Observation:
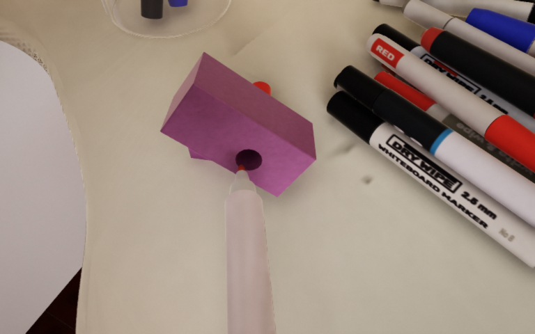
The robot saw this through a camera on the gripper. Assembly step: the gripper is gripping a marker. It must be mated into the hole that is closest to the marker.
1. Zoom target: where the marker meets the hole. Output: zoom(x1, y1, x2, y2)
zoom(180, 120, 300, 240)
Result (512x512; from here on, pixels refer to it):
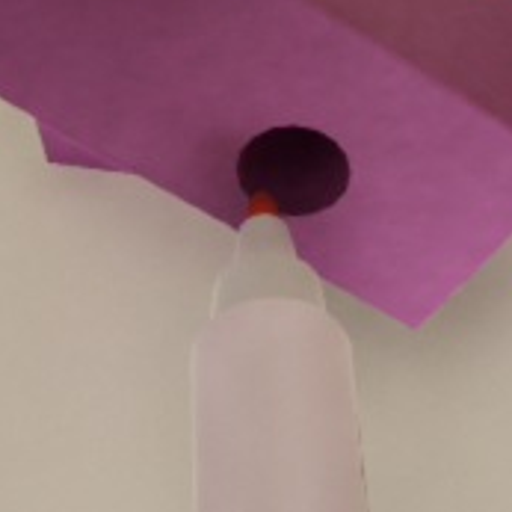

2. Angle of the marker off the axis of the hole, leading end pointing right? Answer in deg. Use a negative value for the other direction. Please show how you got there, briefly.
Leading end at (261, 195)
30 mm back along its center line: (274, 404)
If it were straight, that would be at (238, 400)
The difference has a component of 36.0 px right
At about 11.0 px/mm, that's 36.0 / 11.0 = 3.3 mm
Its back end leans asin(3.3 / 30) = 6° that way, so its leading end points left
Final answer: -6
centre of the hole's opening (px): (293, 171)
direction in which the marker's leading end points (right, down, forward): [-0.09, -0.64, 0.76]
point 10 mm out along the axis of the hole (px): (288, 232)
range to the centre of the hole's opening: 19.1 cm
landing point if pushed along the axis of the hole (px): (263, 173)
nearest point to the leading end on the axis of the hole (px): (291, 193)
